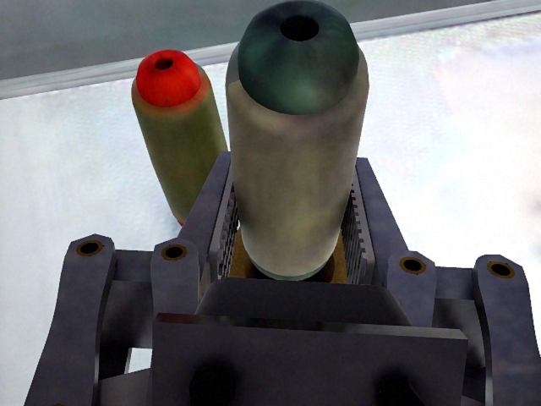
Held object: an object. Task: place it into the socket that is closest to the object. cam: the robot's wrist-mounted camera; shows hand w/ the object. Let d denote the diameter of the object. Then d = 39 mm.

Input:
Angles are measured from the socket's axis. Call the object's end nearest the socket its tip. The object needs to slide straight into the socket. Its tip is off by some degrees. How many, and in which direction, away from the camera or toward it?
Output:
5 degrees, away from the camera.

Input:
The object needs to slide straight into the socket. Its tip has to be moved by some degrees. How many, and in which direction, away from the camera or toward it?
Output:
5 degrees, toward the camera.

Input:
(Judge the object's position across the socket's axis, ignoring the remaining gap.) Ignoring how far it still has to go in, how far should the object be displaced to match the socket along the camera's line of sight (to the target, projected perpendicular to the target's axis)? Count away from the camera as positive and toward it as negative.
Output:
-4 mm
